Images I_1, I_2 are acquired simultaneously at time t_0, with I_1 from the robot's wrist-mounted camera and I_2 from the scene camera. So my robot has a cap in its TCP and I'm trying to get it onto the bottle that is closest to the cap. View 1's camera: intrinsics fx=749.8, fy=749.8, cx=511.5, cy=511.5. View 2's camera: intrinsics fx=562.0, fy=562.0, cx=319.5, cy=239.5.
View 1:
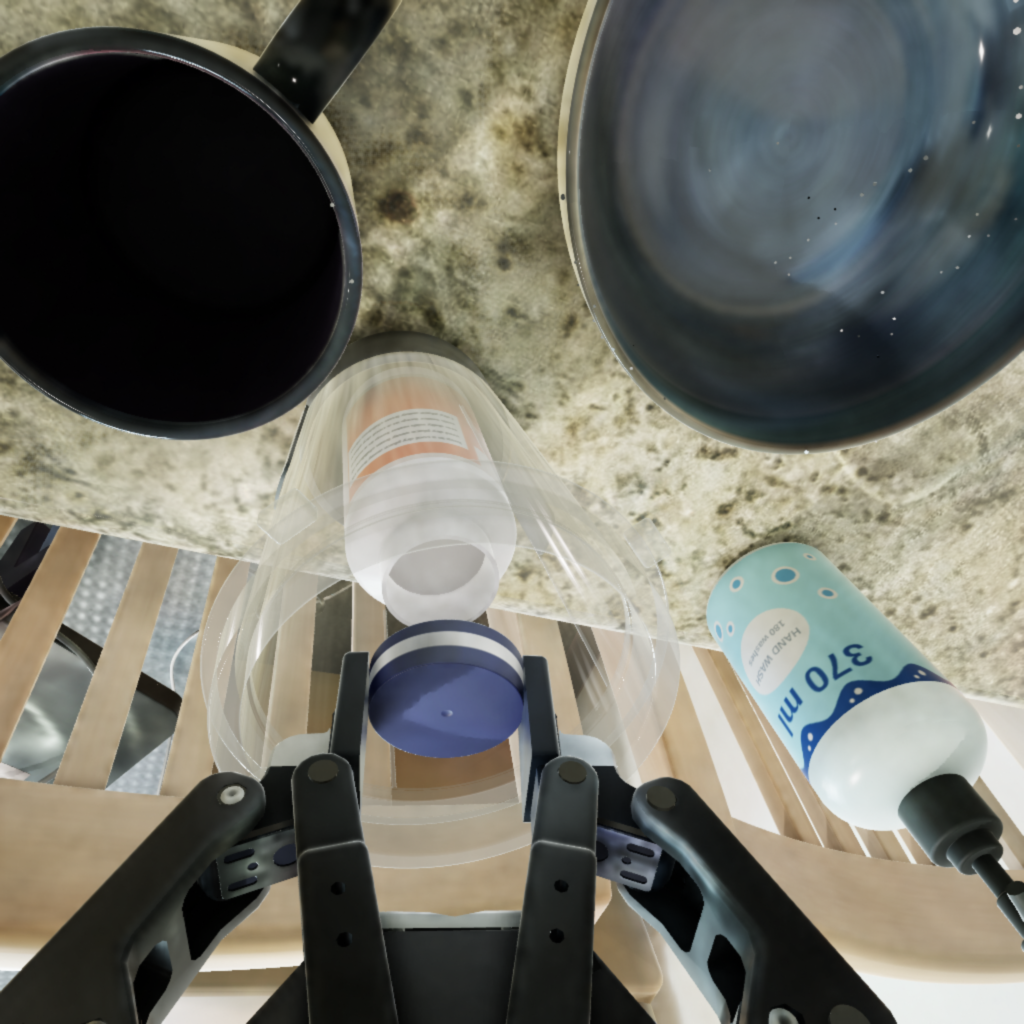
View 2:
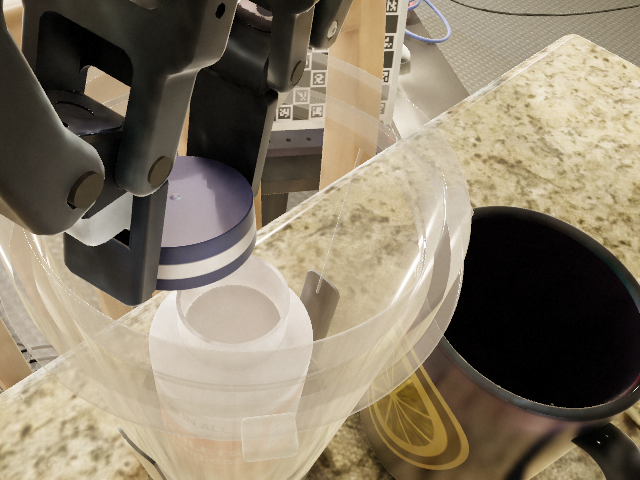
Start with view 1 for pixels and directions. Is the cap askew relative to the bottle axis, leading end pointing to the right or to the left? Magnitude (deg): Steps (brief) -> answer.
Leading end at [447, 671]
10 mm back along its center line: [447, 702]
If it were straight, that would be at [452, 698]
The difference has a component of 6.0 px to the left
At about 4.01 px/mm, that's 6.0 / 4.01 = 1.5 mm
Its back end leans asin(1.5 / 10) = 9° that way, so its leading end points to the right
So: Right, 9°
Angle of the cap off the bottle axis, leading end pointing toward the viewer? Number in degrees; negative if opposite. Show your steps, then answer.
If it were straight, the cap would be seen about 43° from end-on
It's seen about 51° from end-on
Its back end leans 51 - 43 = 8° away from the viewer, so its leading end points toward the viewer
So: 8
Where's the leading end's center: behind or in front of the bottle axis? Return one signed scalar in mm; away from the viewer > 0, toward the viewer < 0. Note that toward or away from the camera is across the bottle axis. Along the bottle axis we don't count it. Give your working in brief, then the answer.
View 1: leading end at [447, 671], bottle at [441, 585]
View 2: leading end at [180, 237], bottle at [234, 297]
Let g be the gap along the axis, d the offset away from view 1's camera, and s the offset to the right in view 1
s ≈ -2.9 mm
In view 1 it looks 22.3 mm out along the axis: 0.6 g + 0.8 d + 0.01 s = 22.3
In view 2 it looks -14.5 mm across the axis (right is positive): -0.93 d - 0.36 s = -14.5
Solving: g = 14.9 mm, d = 16.7 mm
So: 16.7
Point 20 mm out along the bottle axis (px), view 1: [451, 633]
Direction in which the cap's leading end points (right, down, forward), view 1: [-0.06, -0.62, 0.78]
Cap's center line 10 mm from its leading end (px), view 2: [176, 207]
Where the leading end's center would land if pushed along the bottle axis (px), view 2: [183, 270]
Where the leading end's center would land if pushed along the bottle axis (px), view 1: [440, 634]
